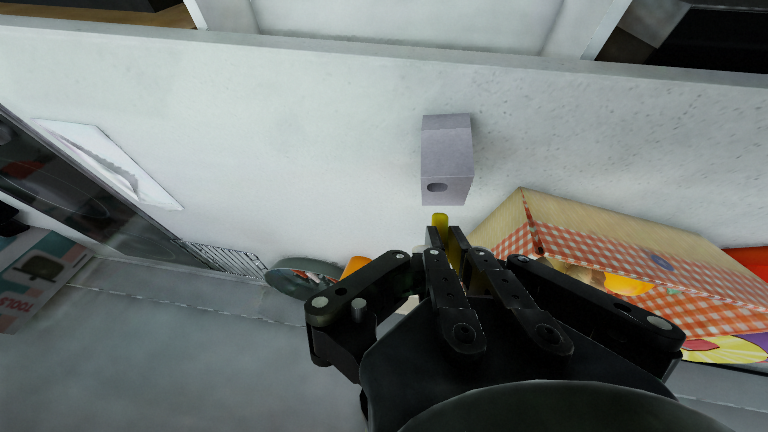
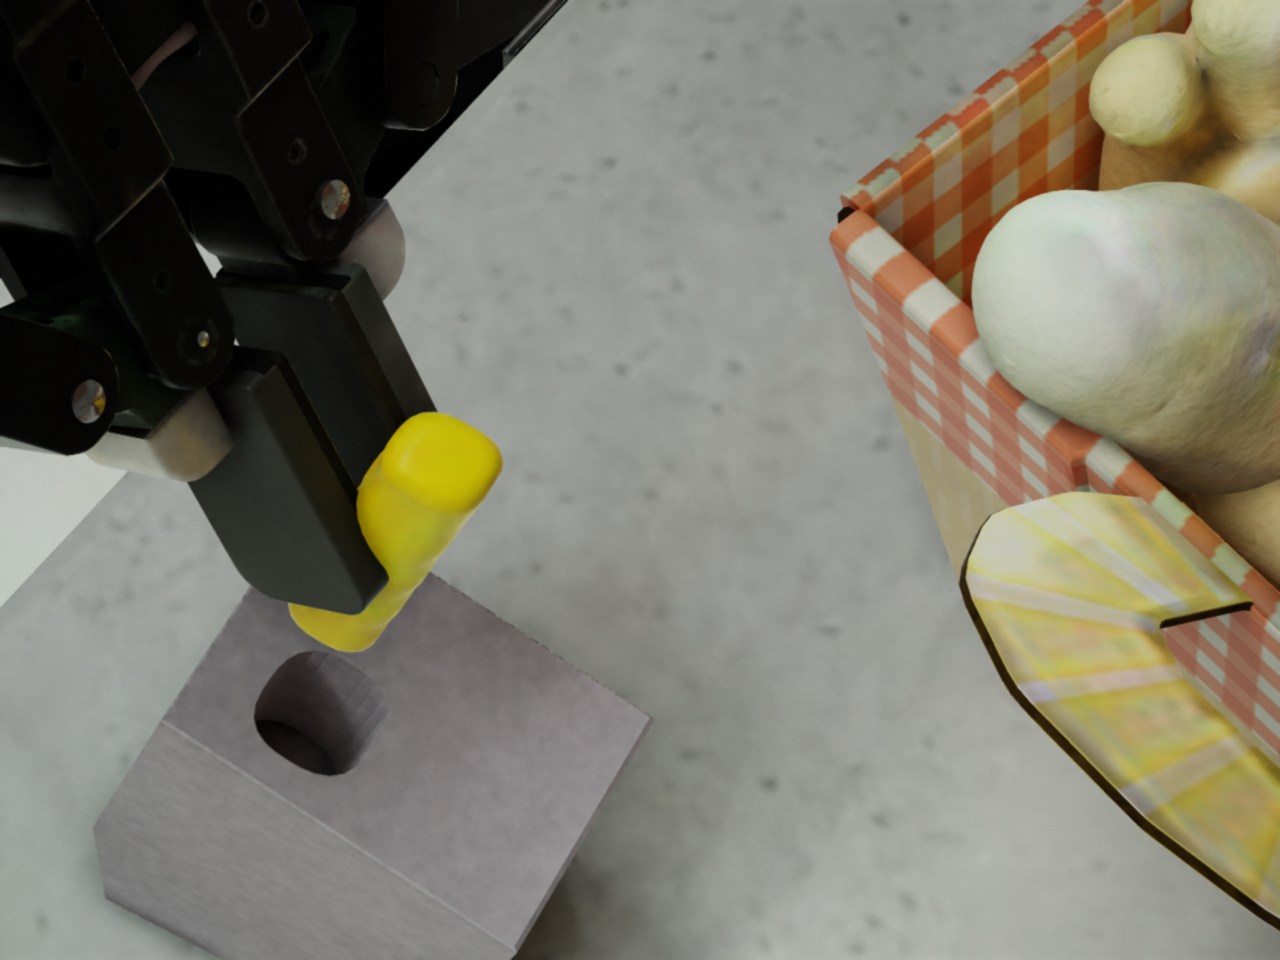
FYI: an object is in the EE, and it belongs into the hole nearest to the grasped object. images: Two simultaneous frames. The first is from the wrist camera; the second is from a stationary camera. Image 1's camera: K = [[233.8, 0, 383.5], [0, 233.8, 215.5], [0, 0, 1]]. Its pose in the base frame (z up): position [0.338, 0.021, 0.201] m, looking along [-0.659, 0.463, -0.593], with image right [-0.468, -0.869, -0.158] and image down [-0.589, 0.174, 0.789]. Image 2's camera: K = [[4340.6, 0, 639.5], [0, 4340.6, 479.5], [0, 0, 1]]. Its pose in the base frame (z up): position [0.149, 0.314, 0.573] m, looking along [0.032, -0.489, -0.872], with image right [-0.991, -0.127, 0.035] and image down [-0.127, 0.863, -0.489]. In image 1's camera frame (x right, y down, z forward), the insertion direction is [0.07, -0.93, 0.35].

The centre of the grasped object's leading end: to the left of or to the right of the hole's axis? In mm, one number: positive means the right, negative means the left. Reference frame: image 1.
1.9

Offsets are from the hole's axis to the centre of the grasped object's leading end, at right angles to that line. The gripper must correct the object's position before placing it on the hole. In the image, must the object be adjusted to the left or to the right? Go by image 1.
To the left

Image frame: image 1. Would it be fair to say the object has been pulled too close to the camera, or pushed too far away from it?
pulled

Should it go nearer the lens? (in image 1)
No
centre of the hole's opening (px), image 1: [437, 187]
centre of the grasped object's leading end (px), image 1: [440, 214]
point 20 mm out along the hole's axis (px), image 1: [437, 210]
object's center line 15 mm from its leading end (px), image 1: [439, 233]
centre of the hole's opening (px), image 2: [321, 713]
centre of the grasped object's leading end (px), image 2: [338, 609]
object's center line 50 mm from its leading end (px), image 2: [442, 462]
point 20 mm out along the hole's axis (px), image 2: [360, 660]
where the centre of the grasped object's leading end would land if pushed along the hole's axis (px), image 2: [289, 679]
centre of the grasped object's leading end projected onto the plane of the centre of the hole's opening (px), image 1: [439, 184]
